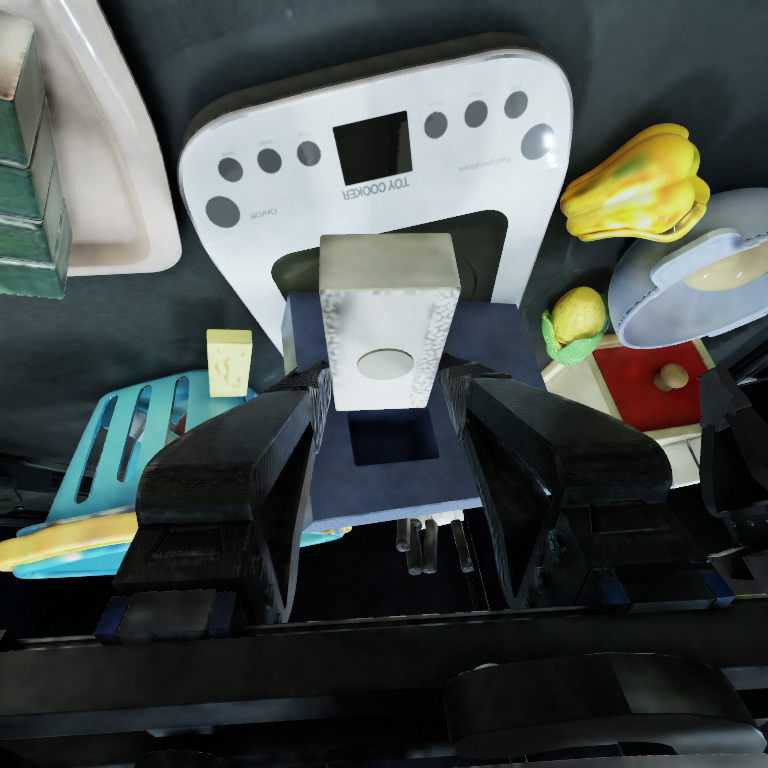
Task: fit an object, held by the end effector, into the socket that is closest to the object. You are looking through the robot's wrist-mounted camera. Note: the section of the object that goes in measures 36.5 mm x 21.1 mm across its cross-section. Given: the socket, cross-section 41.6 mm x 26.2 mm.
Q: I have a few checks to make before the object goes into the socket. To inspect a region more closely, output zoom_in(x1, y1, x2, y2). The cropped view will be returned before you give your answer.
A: zoom_in(270, 160, 640, 530)
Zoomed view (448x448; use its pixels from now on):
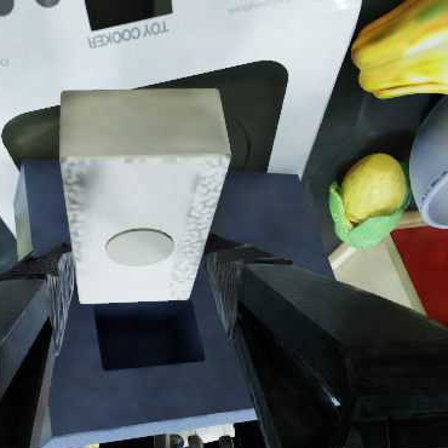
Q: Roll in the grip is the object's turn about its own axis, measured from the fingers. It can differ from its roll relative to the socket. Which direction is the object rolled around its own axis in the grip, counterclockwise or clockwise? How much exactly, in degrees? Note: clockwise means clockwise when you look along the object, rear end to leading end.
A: counterclockwise, 1.1 degrees
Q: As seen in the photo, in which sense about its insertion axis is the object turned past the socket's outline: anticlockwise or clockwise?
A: clockwise
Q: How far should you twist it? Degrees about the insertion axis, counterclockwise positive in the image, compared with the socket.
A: +7.3
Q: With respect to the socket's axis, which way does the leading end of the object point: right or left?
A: right
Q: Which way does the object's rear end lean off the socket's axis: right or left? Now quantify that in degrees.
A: left, 16.3 degrees
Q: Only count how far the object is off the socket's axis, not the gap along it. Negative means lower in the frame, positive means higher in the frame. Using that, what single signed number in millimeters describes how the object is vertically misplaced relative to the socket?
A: +10.4 mm
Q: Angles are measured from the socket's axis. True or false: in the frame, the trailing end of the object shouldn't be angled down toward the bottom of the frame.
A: False
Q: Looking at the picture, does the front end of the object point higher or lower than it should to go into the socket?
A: lower
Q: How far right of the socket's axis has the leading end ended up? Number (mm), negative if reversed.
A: -14.9
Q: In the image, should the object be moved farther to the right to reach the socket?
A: Yes
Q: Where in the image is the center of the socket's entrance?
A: [149, 332]
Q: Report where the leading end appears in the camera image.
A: [133, 274]
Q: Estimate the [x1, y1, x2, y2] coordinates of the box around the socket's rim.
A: [92, 298, 206, 371]
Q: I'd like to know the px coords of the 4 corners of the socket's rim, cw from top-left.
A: [92, 302], [191, 298], [206, 361], [102, 371]
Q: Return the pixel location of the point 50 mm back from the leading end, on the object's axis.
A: [139, 182]
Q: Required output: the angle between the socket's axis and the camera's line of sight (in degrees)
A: 28.3 degrees
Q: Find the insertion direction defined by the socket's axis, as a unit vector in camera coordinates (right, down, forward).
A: [-0.32, 0.43, 0.84]
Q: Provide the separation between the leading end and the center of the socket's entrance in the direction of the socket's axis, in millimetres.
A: 24.6 mm
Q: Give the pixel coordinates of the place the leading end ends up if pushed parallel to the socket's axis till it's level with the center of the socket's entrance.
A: [112, 302]
